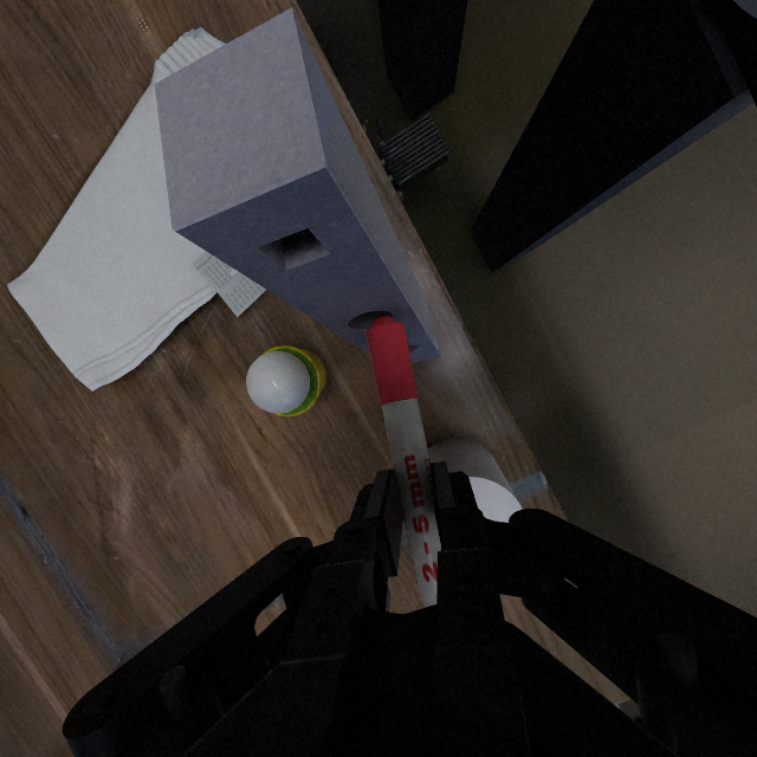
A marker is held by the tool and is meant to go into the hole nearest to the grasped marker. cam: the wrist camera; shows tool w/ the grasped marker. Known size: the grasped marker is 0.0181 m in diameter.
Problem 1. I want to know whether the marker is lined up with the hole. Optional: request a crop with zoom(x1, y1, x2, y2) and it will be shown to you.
zoom(300, 240, 490, 430)
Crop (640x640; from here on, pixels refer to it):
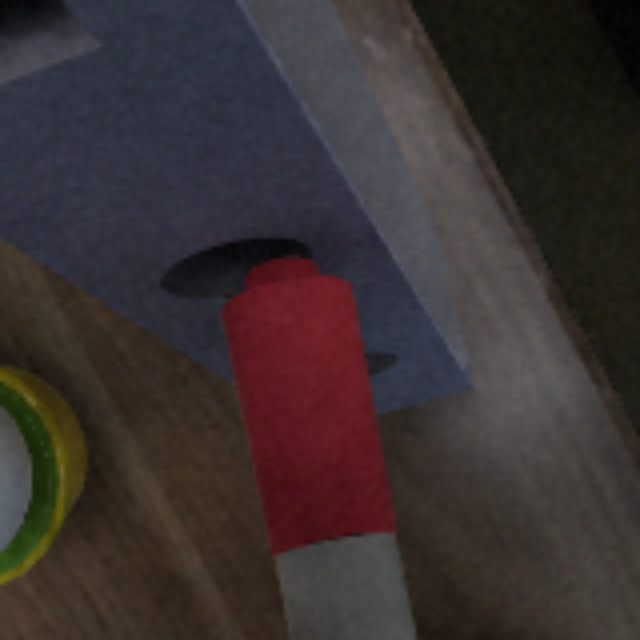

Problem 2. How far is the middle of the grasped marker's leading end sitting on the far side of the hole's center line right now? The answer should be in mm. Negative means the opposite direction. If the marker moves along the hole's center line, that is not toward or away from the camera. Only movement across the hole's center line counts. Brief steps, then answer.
Leading end at (279, 268), hole at (235, 269)
Gap along the axis ≈ 1.5 mm
Pushed straight in, it lands at (277, 258)
Its miss has a component of 1.4 px nearer to the camera
Scale that way ≈ 2.53 px/mm
Offset = 1.4 / 2.53 = 0.6 mm
Answer: -0.6

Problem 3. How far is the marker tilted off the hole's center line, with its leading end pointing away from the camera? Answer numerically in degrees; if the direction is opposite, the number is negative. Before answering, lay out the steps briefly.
If it were straight, the marker would be seen about 71° from end-on
It's seen about 70° from end-on
Its tail end leans 71 - 70 = 1° nearer to the camera, so its leading end points further from the camera
Answer: 1

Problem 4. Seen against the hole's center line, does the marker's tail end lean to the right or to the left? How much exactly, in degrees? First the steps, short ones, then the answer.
Leading end at (279, 268)
30 mm back along its center line: (322, 483)
If it were straight, that would be at (329, 482)
The difference has a component of 7.0 px to the left
At about 7.71 px/mm, that's 7.0 / 7.71 = 0.9 mm
Its tail end leans asin(0.9 / 30) = 2° that way, so its leading end points to the right
Answer: left, 2°
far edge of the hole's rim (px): (242, 293)
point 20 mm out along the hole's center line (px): (267, 409)
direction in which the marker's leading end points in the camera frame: [-0.18, -0.96, 0.20]
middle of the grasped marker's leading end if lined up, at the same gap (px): (238, 279)
